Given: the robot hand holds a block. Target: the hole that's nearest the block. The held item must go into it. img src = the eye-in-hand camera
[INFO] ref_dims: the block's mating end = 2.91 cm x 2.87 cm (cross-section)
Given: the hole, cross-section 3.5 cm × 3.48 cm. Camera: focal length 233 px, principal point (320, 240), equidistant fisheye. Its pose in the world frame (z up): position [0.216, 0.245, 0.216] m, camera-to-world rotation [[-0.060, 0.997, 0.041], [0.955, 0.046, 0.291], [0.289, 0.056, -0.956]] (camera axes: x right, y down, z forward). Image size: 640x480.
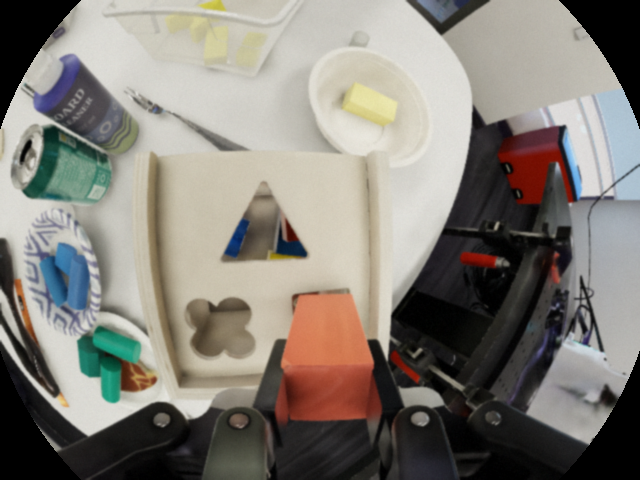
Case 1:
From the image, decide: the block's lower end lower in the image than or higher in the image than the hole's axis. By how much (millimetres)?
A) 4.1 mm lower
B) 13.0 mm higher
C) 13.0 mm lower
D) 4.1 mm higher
D

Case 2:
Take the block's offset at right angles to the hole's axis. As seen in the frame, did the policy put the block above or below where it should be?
Above

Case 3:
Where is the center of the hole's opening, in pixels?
(322, 319)

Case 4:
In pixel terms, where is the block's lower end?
(326, 317)

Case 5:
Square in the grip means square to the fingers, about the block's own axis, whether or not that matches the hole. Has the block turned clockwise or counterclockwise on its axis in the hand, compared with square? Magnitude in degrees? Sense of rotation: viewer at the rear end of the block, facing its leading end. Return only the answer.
Counterclockwise, 2 deg

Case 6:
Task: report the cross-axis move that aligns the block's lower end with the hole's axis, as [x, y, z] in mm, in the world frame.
[4.1, 0.7, 0.0]

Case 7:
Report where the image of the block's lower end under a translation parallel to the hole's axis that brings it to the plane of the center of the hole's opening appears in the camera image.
(322, 312)

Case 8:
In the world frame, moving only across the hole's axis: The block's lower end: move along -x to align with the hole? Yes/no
No

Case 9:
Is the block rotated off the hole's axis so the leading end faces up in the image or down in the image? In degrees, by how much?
Up, 5 deg

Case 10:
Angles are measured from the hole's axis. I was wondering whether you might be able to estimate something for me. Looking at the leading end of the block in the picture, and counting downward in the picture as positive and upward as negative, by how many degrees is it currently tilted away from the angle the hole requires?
-5°

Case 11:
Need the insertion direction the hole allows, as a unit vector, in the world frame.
[0.00, 0.00, -1.00]

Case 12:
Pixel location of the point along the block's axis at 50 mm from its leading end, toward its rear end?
(328, 378)

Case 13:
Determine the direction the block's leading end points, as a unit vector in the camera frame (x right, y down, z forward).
[0.01, -0.15, 0.99]

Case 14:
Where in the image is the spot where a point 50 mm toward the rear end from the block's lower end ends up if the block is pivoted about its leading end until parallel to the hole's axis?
(368, 364)

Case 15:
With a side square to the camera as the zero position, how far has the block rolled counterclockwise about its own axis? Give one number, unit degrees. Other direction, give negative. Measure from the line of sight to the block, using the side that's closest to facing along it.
0

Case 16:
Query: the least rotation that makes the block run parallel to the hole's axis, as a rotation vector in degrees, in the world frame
[-17, -6, 0]

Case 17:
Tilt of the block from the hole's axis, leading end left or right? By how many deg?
Right, 17 deg

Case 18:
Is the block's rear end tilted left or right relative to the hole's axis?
Left
